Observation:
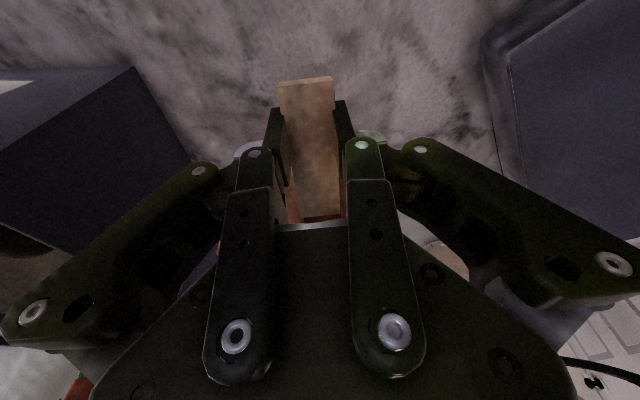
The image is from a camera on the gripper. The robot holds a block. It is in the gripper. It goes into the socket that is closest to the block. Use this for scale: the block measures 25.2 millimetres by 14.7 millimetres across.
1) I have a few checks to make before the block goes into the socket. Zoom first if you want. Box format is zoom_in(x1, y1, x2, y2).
zoom_in(200, 30, 430, 260)
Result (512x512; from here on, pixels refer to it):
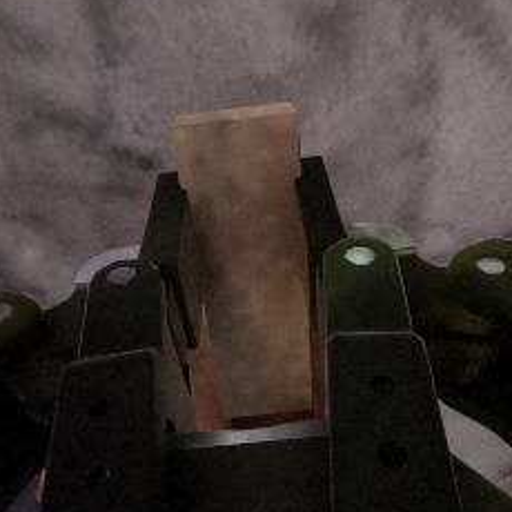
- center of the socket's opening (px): [270, 410]
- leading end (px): [267, 398]
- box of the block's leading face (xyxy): [224, 379, 313, 419]
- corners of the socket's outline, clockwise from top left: [226, 390], [314, 386], [317, 432], [223, 436]
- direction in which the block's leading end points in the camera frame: [0.09, 0.80, 0.59]
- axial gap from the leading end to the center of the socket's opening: 8.4 mm
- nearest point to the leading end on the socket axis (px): [268, 393]
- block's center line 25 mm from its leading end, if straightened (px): [260, 338]
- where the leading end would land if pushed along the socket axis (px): [269, 415]
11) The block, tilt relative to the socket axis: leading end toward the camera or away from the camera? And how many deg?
toward, 13 degrees
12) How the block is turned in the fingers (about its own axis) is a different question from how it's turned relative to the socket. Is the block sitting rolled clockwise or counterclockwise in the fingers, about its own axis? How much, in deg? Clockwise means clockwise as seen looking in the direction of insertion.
counterclockwise, 1 degree
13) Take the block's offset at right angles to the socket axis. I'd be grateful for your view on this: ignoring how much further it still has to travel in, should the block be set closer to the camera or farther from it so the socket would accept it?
farther
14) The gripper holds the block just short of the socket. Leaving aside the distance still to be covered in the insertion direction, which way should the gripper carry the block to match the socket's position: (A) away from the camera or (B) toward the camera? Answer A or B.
A
